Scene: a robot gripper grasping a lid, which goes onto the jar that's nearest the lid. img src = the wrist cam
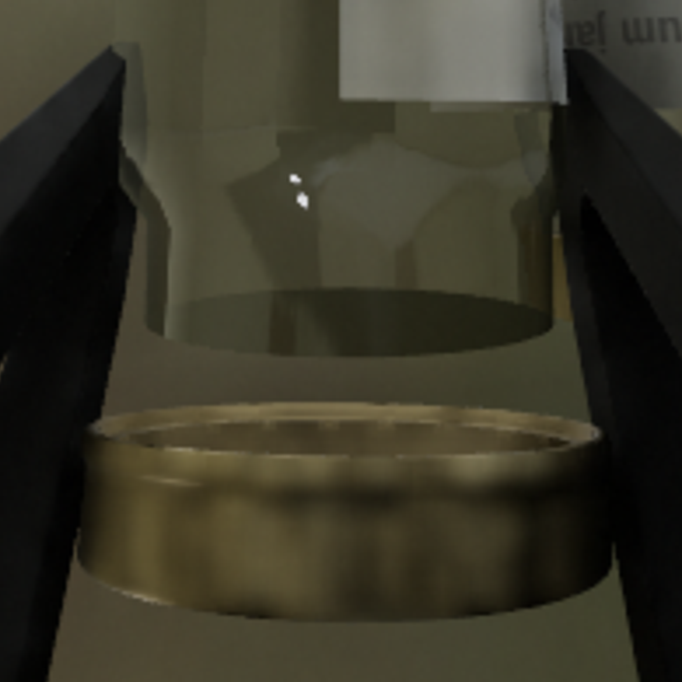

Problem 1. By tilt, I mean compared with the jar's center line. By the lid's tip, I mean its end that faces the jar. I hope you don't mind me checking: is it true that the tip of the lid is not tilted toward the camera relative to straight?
Yes

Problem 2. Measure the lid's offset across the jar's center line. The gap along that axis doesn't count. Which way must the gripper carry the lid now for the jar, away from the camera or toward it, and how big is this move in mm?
Away from the camera, 6.1 mm.
